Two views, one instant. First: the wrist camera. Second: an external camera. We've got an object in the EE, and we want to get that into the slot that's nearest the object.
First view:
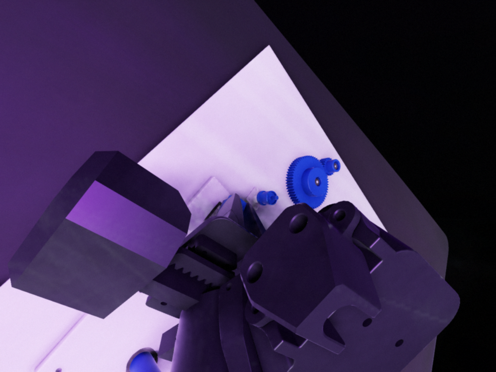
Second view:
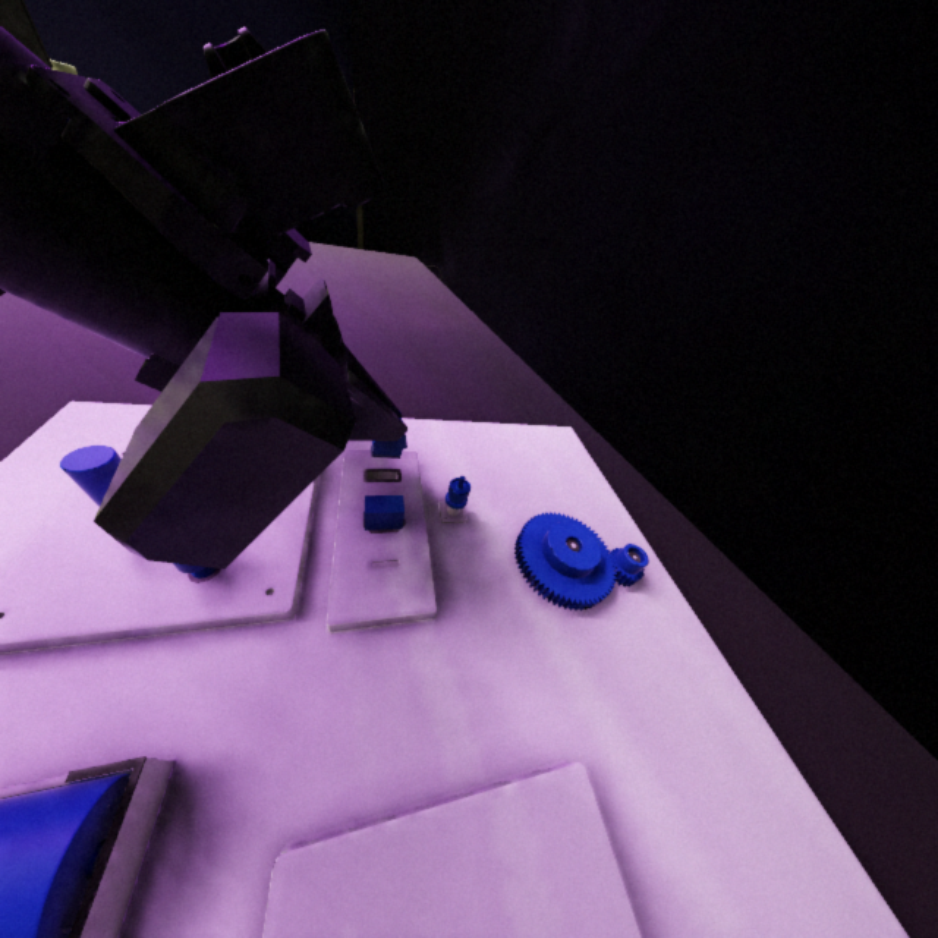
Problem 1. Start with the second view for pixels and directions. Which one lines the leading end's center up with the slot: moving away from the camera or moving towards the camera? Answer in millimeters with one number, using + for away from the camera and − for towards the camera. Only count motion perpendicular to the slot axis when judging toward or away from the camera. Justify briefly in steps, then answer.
The second view: leading end at (385, 454), slot at (382, 475)
The first view: leading end at (221, 211), slot at (215, 215)
Let g be the gap along the axis, d the offset away from the second view's camera, and s the offset to the right in the second view
s ≈ 1.2 mm
In the second view it looks 13.4 mm out along the axis: 0.69 g + 0.73 d = 13.4
In the first view it looks 4.5 mm out along the axis: 0.47 g - 0.68 d + 0.56 s = 4.5
Solving: g = 14.7 mm, d = 4.5 mm
=> -4.5

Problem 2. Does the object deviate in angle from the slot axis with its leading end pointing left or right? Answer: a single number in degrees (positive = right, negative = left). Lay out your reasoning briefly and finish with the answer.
Leading end at (385, 454)
10 mm back along its center line: (388, 442)
If it were straight, that would be at (385, 442)
The difference has a component of 3.2 px right
At about 1.66 px/mm, that's 3.2 / 1.66 = 1.9 mm
Its back end leans asin(1.9 / 10) = 11° that way, so its leading end points left
=> -11

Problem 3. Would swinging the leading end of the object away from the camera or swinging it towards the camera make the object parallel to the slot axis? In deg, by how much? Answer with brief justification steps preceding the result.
If it were straight, the object would be seen about 47° from end-on
It's seen about 52° from end-on
Its back end leans 52 - 47 = 5° away from the camera, so its leading end points towards the camera
=> 5° away
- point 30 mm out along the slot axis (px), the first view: (233, 216)
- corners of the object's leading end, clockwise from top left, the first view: (223, 200), (228, 204), (220, 222), (214, 218)
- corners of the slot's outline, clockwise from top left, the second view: (367, 471), (397, 471), (397, 479), (367, 479)
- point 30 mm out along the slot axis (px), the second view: (383, 440)
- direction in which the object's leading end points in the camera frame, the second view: [-0.38, 0.73, 0.57]
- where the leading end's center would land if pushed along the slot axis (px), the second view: (384, 470)
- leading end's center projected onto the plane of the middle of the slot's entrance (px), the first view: (213, 211)
